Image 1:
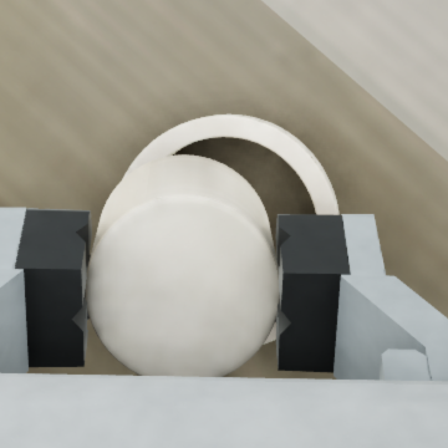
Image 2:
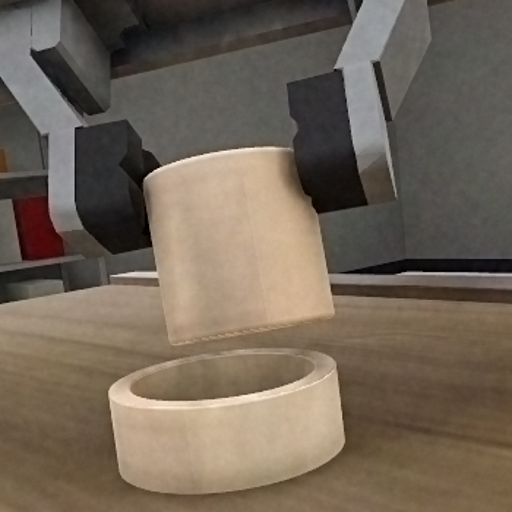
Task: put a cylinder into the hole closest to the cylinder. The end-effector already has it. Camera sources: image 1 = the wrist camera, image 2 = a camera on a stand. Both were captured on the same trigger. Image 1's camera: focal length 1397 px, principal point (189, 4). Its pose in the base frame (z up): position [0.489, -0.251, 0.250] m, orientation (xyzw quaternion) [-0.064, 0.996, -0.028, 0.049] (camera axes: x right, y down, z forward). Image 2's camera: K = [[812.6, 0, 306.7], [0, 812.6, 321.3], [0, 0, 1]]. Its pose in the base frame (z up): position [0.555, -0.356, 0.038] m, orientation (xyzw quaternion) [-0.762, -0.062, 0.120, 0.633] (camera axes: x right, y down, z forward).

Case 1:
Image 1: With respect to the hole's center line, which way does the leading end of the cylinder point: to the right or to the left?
left

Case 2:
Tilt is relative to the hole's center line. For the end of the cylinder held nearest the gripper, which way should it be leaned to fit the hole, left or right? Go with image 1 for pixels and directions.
left

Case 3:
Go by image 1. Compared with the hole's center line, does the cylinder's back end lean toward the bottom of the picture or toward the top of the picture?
down

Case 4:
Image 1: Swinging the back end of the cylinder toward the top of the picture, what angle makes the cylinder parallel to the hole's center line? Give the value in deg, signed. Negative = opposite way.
10

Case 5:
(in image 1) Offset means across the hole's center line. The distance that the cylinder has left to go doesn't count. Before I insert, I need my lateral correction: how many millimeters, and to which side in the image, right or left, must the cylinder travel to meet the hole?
6 mm, right

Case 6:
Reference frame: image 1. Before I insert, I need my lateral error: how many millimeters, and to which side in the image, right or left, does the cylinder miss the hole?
6 mm, left
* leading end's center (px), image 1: (184, 238)
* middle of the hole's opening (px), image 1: (223, 232)
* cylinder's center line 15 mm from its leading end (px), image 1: (183, 264)
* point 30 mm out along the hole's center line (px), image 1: (209, 252)
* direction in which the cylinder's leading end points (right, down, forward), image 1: [0.00, -0.11, 0.99]
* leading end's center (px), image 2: (253, 332)
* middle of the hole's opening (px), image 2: (223, 374)
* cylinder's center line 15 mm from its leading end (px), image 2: (238, 247)
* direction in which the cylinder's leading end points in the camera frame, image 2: [0.17, 0.99, -0.01]
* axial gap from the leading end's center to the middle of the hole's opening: 7 mm
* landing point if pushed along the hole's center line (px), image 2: (258, 371)
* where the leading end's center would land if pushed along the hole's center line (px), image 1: (188, 234)
